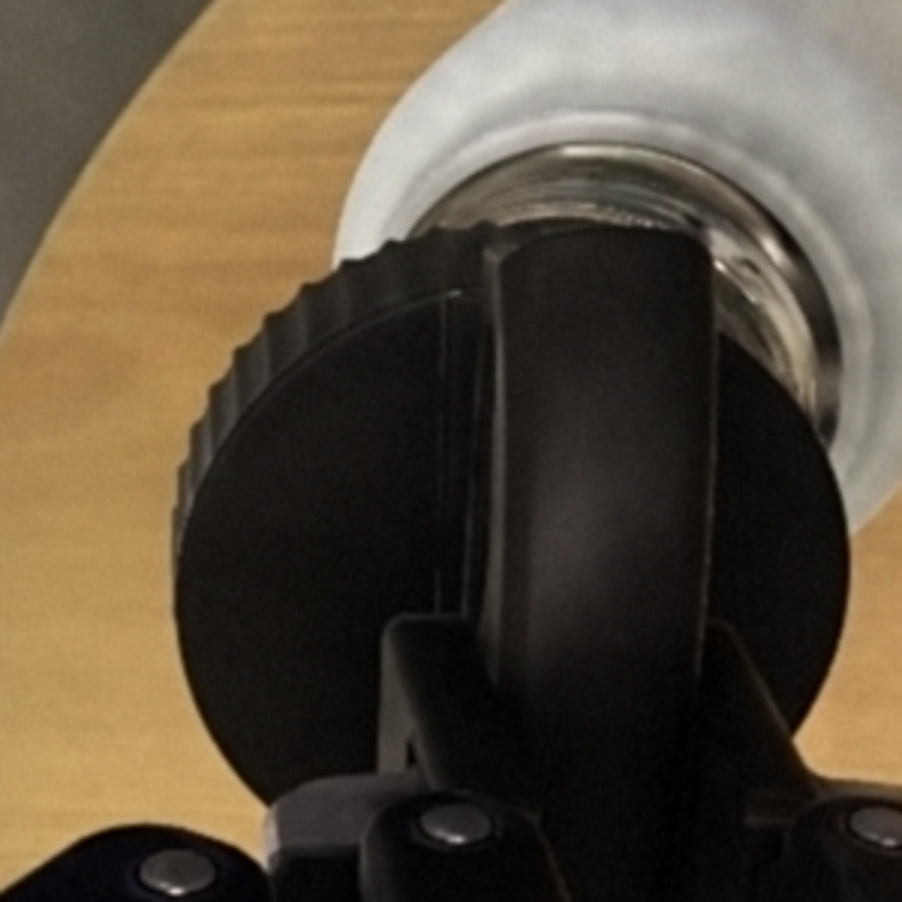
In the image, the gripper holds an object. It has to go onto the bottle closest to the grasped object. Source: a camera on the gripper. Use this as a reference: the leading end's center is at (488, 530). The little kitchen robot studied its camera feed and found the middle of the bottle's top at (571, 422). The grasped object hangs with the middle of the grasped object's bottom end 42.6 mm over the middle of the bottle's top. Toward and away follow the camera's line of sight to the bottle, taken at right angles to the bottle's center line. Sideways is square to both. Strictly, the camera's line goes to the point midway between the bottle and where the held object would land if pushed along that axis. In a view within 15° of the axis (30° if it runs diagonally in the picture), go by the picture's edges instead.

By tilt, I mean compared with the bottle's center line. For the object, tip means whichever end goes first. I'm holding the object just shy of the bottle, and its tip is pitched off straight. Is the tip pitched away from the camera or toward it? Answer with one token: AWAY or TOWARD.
AWAY
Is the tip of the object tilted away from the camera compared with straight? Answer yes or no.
yes
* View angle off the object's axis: 23.7°
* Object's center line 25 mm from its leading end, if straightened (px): (422, 641)
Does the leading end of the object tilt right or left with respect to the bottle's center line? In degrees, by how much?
Left, 17.6°
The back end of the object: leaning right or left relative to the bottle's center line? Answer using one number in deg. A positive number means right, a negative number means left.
17.6
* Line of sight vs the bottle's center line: 26.8°
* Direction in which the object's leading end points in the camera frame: [-0.03, -0.45, 0.89]
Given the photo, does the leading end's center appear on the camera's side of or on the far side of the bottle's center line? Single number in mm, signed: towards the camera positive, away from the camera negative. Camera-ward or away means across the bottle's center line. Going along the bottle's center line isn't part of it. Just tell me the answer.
5
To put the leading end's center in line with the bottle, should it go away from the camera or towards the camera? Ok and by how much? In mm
Away, 5 mm
